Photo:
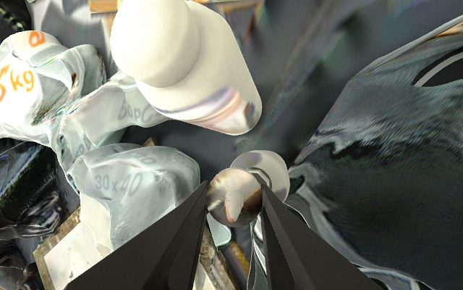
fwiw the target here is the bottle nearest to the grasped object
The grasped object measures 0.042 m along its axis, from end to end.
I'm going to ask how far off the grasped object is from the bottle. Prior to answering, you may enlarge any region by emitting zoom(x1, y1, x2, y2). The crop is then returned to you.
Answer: zoom(150, 100, 290, 240)
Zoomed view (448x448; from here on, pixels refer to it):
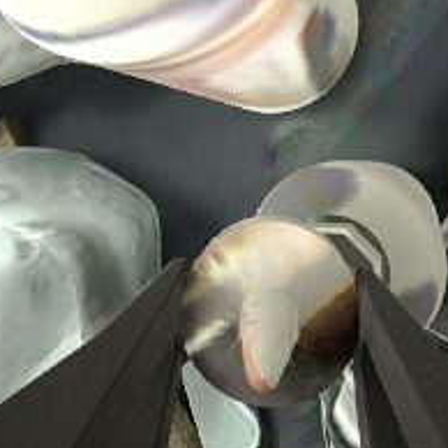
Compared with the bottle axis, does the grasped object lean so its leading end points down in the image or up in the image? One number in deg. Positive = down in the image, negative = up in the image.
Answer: -1
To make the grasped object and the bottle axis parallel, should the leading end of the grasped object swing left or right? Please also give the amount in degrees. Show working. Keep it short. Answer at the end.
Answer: Leading end at (271, 296)
30 mm back along its center line: (266, 347)
If it were straight, that would be at (221, 342)
The difference has a component of 43.1 px right
At about 5.58 px/mm, that's 43.1 / 5.58 = 7.7 mm
Its rear end leans asin(7.7 / 30) = 15° that way, so its leading end points left
Answer: right, 15 deg
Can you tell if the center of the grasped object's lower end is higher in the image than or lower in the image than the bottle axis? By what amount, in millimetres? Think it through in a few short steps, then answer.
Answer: Leading end at (271, 296), bottle at (324, 281)
Gap along the axis ≈ 27.5 mm
Pushed straight on, it lands at (298, 271)
Its miss has a component of 8.7 px up in the image
Scale that way ≈ 3.64 px/mm
Offset = 8.7 / 3.64 = 2.4 mm
Answer: higher, 2.4 mm
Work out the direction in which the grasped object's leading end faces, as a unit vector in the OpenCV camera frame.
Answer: [0.05, 0.02, 1.00]
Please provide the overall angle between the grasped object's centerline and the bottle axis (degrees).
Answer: 15 deg
